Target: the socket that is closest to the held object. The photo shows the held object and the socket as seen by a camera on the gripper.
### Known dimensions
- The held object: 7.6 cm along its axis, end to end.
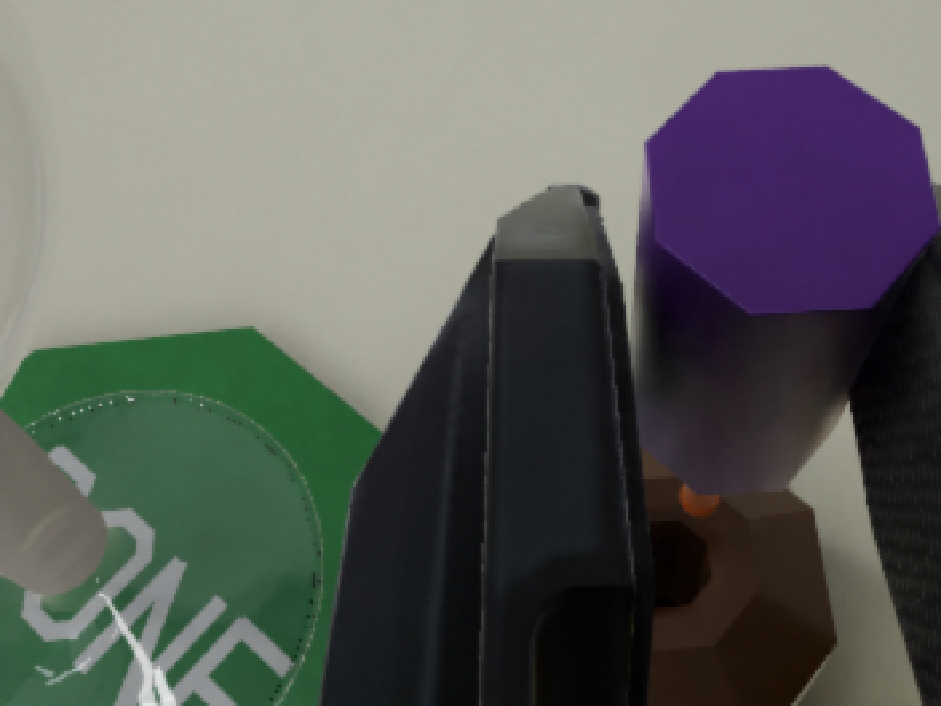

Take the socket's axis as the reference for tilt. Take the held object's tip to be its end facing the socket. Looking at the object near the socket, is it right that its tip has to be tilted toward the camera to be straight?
Yes
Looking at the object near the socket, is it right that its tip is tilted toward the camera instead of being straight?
No
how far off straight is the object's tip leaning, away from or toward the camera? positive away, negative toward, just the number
+4°
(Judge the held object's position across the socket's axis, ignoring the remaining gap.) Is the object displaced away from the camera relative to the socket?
Yes
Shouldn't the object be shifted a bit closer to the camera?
Yes
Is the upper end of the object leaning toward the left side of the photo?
No
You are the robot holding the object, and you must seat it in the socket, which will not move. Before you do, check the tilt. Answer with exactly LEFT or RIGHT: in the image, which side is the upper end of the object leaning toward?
RIGHT
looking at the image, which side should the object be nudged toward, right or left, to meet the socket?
left
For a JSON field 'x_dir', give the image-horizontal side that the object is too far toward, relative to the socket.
right
